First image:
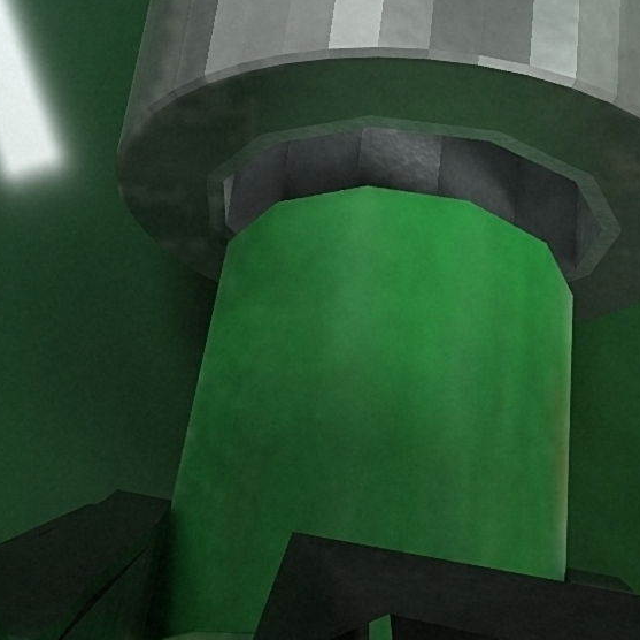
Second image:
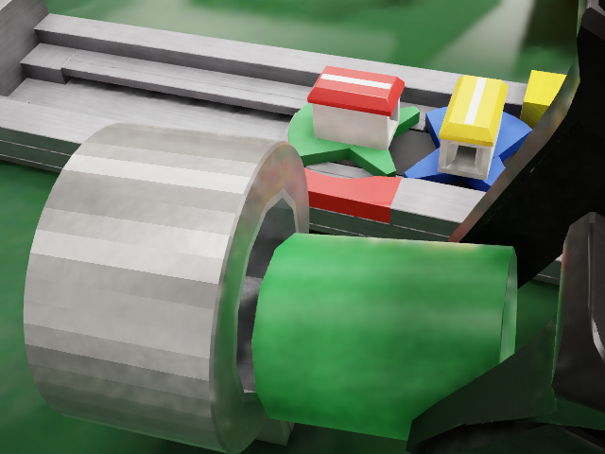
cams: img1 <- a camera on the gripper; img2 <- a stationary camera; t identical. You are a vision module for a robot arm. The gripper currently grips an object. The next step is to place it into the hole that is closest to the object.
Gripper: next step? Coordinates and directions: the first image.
Swing the object's tail end 9 degrees away from the camera, pivoting on its leading end. Shift the object 0.7 mm right and 12.1 mm toward the camera. Then guide it straight in.
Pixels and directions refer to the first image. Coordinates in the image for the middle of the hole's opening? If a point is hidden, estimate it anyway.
(404, 227)
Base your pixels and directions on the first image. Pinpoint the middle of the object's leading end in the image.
(392, 290)
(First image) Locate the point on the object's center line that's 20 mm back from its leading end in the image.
(376, 422)
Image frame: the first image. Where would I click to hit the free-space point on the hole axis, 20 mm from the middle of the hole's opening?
(388, 374)
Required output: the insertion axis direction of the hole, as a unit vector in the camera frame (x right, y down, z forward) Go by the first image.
[0.15, -0.92, 0.36]
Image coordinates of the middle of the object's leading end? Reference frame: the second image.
(290, 325)
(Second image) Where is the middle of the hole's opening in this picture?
(270, 295)
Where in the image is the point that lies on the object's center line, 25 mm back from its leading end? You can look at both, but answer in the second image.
(385, 336)
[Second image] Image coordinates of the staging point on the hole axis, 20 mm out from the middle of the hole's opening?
(350, 309)
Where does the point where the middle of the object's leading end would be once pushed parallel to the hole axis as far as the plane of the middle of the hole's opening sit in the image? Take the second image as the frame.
(275, 323)
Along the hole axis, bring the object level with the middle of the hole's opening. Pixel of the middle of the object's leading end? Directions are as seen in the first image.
(395, 265)
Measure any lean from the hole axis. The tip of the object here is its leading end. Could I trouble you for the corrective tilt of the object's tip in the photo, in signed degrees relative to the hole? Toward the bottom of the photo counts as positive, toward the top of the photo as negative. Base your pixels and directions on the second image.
-4°
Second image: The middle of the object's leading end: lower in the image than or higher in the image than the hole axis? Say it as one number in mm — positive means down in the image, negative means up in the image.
6.4
